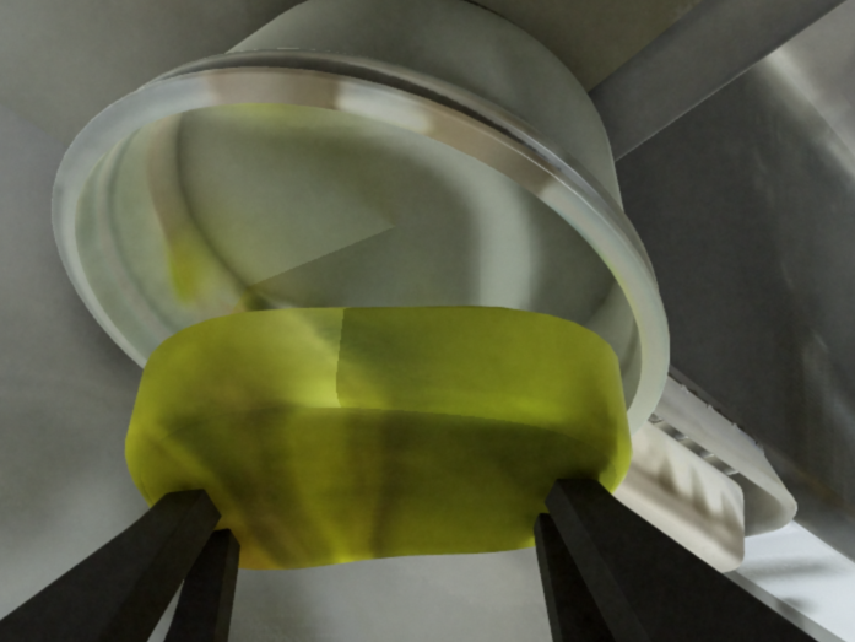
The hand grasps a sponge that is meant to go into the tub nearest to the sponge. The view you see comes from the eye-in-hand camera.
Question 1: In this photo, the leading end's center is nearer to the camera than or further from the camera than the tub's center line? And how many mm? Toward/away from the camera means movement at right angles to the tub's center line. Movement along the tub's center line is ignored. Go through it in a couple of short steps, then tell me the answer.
Leading end at (382, 415), tub at (352, 339)
Gap along the axis ≈ 17.4 mm
Pushed straight in, it lands at (402, 345)
Its miss has a component of 9.0 px nearer to the camera
Scale that way ≈ 2.68 px/mm
Offset = 9.0 / 2.68 = 3.4 mm
Final answer: Nearer, 3.4 mm
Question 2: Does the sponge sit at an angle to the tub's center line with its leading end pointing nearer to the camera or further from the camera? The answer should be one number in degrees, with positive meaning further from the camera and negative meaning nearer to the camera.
-1
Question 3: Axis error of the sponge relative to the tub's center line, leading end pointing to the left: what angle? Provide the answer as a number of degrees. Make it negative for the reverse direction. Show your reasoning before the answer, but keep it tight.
Leading end at (382, 415)
20 mm back along its center line: (385, 514)
If it were straight, that would be at (356, 509)
The difference has a component of 29.6 px to the right
At about 5.5 px/mm, that's 29.6 / 5.5 = 5.4 mm
Its tail end leans asin(5.4 / 20) = 16° that way, so its leading end points to the left
Final answer: 16
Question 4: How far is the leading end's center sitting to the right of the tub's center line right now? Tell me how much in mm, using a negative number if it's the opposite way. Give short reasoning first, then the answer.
Leading end at (382, 415), tub at (352, 339)
Gap along the axis ≈ 17.4 mm
Pushed straight in, it lands at (402, 345)
Its miss has a component of 49.3 px to the right
Scale that way ≈ 4.71 px/mm
Offset = 49.3 / 4.71 = 10.5 mm
Final answer: 10.5
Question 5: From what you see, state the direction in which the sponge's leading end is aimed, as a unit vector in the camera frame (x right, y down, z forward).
[-0.05, -0.83, 0.55]
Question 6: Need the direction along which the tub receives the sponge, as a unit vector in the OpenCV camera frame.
[0.21, -0.77, 0.60]
